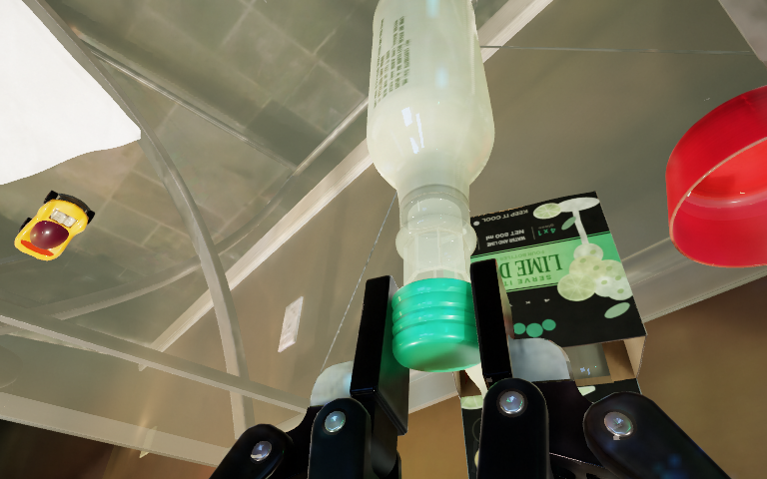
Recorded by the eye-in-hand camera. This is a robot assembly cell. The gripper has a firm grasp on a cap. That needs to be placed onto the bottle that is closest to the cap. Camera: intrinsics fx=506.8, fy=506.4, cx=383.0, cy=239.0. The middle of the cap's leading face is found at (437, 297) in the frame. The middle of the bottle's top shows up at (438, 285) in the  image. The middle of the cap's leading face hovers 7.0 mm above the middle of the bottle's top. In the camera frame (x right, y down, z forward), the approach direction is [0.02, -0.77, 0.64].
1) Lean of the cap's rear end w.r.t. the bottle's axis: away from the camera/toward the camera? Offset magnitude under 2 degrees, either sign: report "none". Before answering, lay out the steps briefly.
Leading end at (437, 297)
10 mm back along its center line: (439, 331)
If it were straight, that would be at (439, 329)
The difference has a component of 2.1 px away from the camera
At about 1.85 px/mm, that's 2.1 / 1.85 = 1.1 mm
Its rear end leans asin(1.1 / 10) = 6° that way, so its leading end points toward the camera
So: Away
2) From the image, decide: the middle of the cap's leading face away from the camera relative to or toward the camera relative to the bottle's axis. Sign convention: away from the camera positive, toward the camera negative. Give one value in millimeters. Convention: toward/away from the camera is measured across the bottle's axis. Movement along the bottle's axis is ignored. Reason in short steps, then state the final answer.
Leading end at (437, 297), bottle at (438, 285)
Gap along the axis ≈ 7.0 mm
Pushed straight on, it lands at (436, 277)
Its miss has a component of 8.7 px toward the camera
Scale that way ≈ 1.96 px/mm
Offset = 8.7 / 1.96 = 4.4 mm
So: -4.4
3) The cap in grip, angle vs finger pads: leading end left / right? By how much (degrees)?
0 degrees
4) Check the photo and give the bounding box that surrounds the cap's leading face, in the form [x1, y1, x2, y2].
[391, 275, 483, 317]
